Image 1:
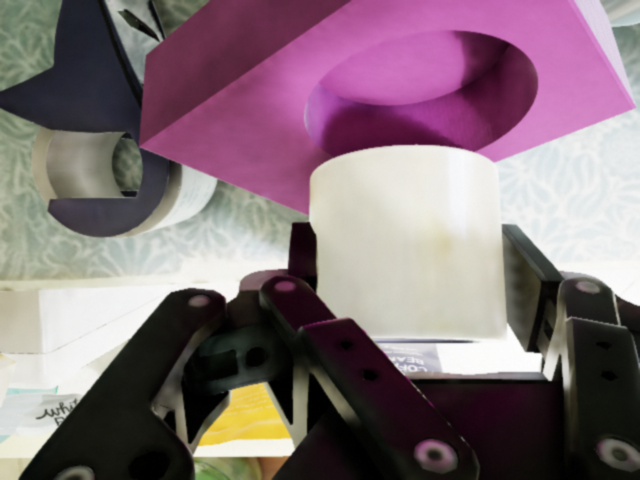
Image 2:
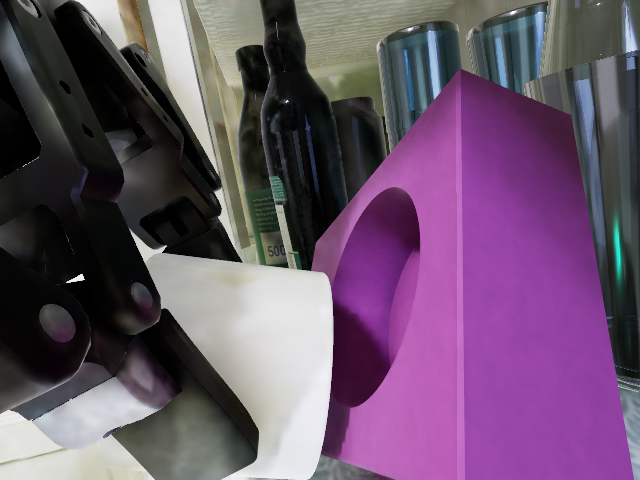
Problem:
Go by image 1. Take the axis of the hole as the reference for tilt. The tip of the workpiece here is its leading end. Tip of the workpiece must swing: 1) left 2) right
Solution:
1
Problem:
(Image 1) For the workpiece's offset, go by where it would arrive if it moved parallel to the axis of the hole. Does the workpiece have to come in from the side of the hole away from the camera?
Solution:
Yes
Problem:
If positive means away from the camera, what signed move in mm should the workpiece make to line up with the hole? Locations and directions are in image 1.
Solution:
-27 mm
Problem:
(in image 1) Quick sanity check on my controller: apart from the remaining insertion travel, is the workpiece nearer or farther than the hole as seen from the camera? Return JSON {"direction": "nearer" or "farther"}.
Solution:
{"direction": "farther"}
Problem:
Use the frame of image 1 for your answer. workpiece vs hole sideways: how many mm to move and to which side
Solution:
7 mm, right
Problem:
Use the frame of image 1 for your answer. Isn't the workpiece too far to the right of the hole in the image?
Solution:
No
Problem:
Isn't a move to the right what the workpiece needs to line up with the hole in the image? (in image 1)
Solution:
Yes
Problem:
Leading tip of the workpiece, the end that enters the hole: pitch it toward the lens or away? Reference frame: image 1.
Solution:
Away
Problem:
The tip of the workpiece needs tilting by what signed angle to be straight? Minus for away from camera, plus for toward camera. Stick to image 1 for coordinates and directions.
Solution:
-9°
